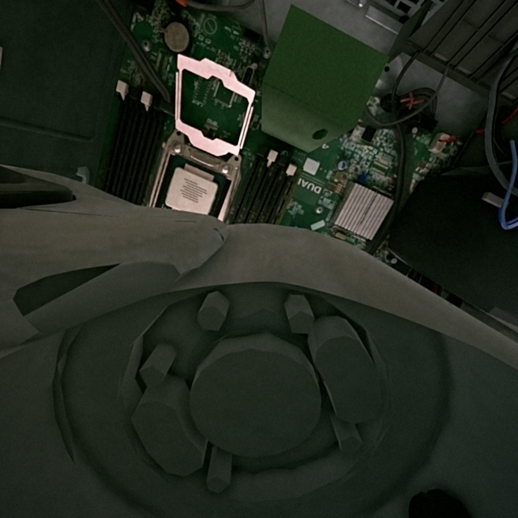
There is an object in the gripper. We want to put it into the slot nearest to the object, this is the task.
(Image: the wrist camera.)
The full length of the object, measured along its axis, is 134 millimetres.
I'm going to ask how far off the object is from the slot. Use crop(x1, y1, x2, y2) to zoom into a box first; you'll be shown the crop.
crop(230, 110, 370, 250)
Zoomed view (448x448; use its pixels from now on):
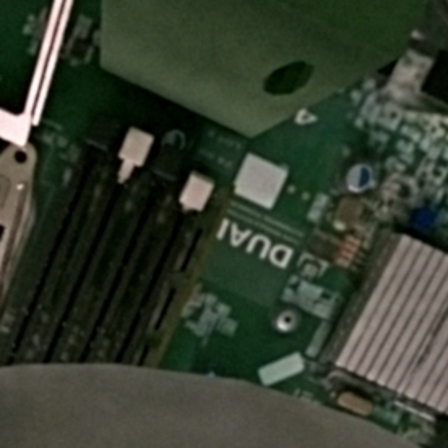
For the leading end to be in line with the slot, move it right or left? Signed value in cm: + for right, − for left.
0.27
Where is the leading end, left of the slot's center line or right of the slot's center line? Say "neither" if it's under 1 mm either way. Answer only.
Left
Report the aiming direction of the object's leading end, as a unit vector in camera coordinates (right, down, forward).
[0.40, -0.90, -0.18]
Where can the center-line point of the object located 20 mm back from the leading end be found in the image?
[180, 283]
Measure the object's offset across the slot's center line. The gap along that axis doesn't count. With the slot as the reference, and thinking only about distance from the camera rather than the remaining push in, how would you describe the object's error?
Further from the camera than the target
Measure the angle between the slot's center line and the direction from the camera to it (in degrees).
78
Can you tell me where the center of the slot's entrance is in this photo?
[286, 79]
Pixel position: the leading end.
[221, 192]
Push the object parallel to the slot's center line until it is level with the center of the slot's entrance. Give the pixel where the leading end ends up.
[272, 77]
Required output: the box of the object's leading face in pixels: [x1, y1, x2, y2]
[206, 182, 238, 201]
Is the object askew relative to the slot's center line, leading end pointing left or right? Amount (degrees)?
0 degrees
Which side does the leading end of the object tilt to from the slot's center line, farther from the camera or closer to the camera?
Farther
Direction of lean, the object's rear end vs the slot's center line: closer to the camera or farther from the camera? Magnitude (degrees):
6 degrees closer
